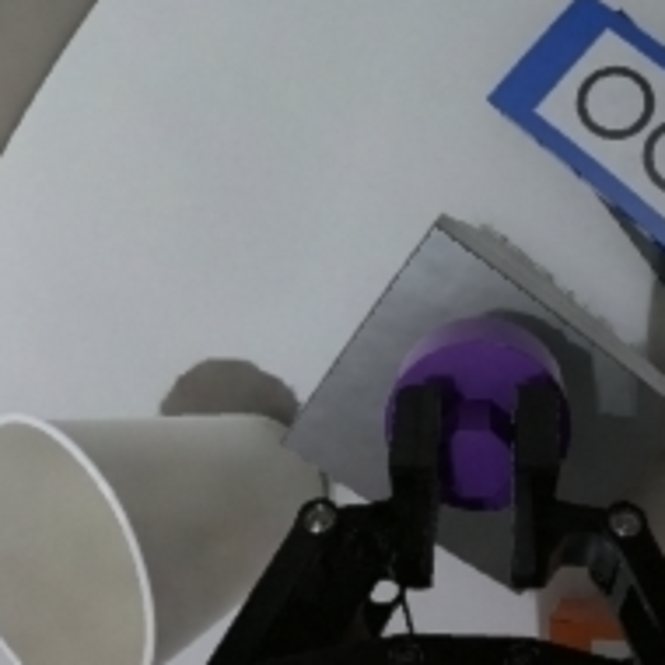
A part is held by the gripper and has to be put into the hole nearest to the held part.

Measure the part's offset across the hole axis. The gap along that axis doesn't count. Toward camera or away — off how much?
26.2 mm toward the camera.
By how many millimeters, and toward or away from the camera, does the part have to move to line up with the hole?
26.2 mm away from the camera.
